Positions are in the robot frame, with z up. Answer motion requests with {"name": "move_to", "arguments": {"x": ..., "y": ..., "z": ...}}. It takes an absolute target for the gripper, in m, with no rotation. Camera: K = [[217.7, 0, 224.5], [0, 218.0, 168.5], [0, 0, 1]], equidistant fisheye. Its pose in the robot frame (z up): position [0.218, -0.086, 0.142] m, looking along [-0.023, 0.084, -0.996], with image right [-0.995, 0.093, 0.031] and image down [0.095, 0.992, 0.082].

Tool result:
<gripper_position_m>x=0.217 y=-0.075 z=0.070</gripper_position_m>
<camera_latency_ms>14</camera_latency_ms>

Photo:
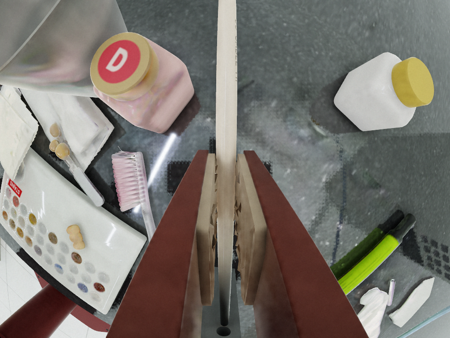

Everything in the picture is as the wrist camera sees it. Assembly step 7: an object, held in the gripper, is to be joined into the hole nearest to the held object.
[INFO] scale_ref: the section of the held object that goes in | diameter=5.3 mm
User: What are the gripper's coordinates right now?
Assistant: x=0.217 y=-0.075 z=0.070

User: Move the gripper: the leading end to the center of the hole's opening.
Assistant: {"name": "move_to", "arguments": {"x": 0.218, "y": -0.075, "z": 0.075}}

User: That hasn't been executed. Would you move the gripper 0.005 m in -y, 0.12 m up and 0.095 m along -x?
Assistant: {"name": "move_to", "arguments": {"x": 0.122, "y": -0.080, "z": 0.190}}
